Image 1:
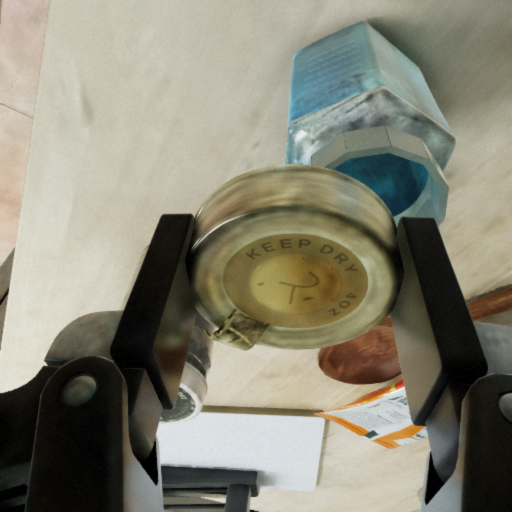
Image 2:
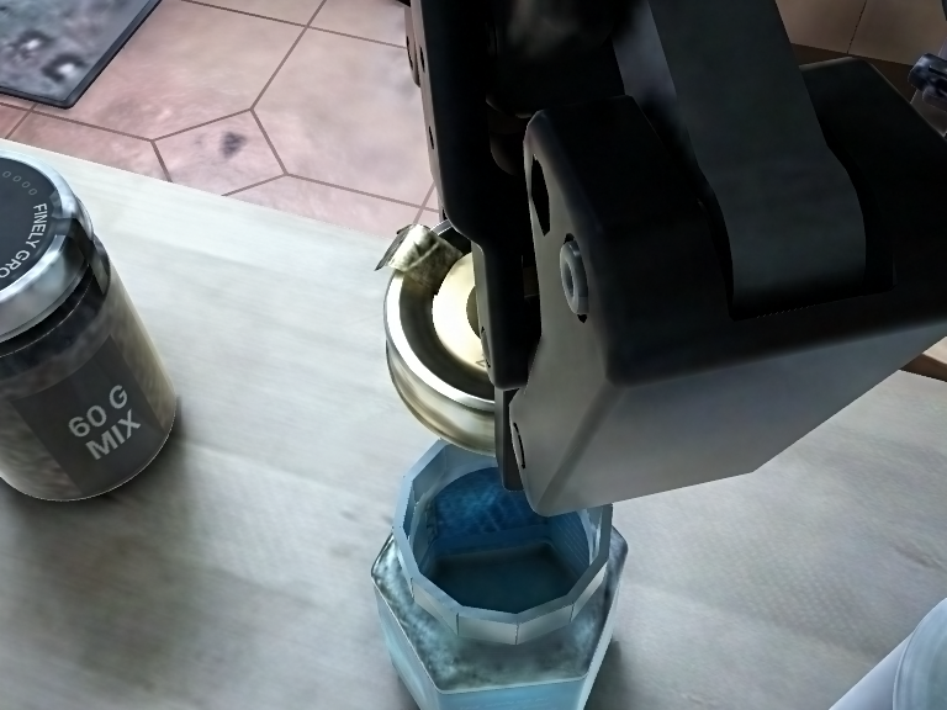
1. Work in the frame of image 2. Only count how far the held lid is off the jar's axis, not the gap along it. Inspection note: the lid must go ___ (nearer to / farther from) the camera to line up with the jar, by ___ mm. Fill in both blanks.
Nearer to, 23.6 mm
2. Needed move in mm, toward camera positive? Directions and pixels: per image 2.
23.6 mm
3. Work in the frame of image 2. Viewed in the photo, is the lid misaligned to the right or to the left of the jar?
Right
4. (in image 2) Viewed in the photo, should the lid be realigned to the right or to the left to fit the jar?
Left
